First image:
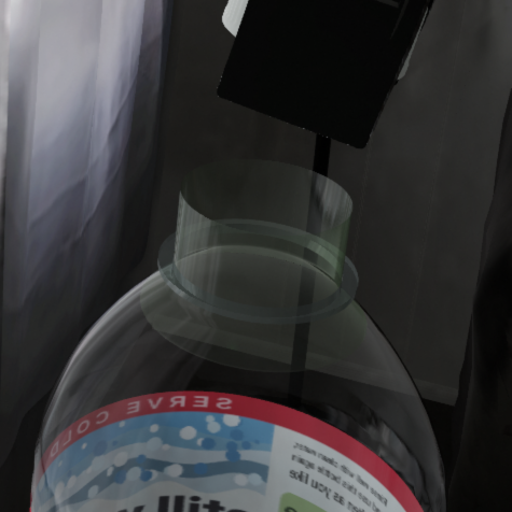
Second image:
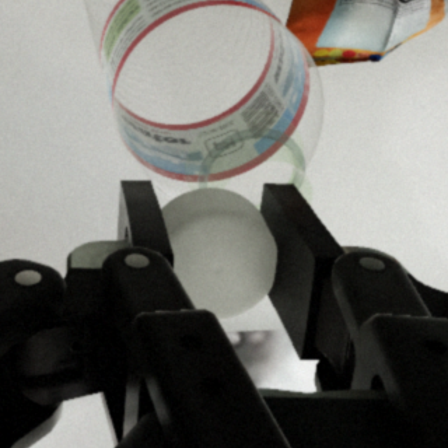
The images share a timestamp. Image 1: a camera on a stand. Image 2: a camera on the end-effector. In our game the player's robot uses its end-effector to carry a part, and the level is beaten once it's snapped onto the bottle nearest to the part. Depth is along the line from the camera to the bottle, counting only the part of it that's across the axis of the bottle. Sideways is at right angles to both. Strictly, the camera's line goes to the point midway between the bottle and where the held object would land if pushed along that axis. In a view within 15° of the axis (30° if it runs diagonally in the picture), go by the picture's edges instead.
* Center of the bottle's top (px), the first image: [257, 262]
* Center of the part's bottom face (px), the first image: [312, 42]
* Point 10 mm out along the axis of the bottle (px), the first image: [264, 201]
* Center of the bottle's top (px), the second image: [252, 177]
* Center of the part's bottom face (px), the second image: [206, 244]
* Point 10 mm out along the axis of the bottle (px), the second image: [263, 199]
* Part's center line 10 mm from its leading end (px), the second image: [215, 266]
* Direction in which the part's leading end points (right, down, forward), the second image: [-0.03, -0.33, 0.94]
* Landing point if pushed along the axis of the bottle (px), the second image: [182, 175]
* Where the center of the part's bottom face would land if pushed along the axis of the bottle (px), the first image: [292, 211]

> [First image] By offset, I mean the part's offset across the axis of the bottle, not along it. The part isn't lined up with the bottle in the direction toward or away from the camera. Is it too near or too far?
Too far

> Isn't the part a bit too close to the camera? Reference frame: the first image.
No

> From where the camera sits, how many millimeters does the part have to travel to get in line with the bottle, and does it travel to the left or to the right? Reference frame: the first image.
4.2 mm, to the left

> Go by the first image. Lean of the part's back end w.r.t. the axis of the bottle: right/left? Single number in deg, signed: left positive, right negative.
-11

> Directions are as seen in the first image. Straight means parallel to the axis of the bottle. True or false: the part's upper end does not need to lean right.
true

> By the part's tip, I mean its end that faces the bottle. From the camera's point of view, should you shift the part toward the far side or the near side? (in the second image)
The far side

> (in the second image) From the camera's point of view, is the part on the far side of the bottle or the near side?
The near side

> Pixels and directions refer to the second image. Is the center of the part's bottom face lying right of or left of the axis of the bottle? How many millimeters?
16.4 mm left
